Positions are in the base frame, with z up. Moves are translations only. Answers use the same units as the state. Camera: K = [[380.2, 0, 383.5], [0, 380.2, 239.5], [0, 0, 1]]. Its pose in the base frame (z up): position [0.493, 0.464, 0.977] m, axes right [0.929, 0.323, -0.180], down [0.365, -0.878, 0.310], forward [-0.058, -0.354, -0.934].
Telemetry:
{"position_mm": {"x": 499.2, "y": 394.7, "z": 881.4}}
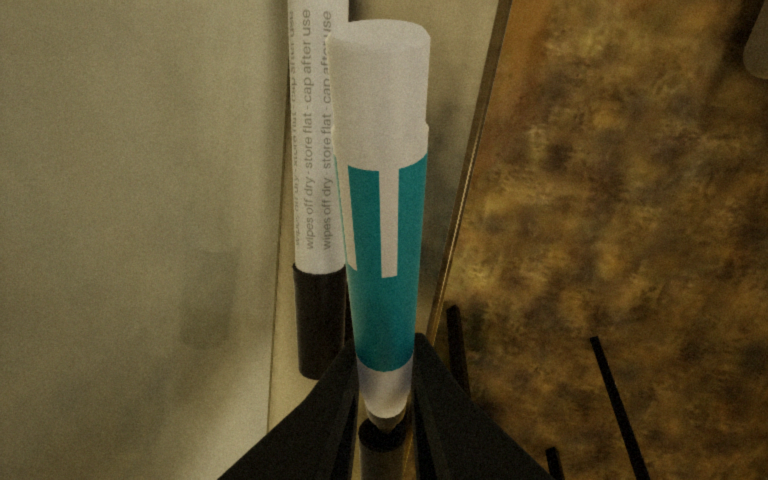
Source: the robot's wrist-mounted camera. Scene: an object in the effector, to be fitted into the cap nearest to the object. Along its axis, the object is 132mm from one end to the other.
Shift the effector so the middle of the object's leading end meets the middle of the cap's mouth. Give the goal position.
{"x": 498.1, "y": 393.0, "z": 881.2}
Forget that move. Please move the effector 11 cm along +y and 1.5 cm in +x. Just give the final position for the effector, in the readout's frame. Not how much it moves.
{"x": 514.2, "y": 504.7, "z": 881.4}
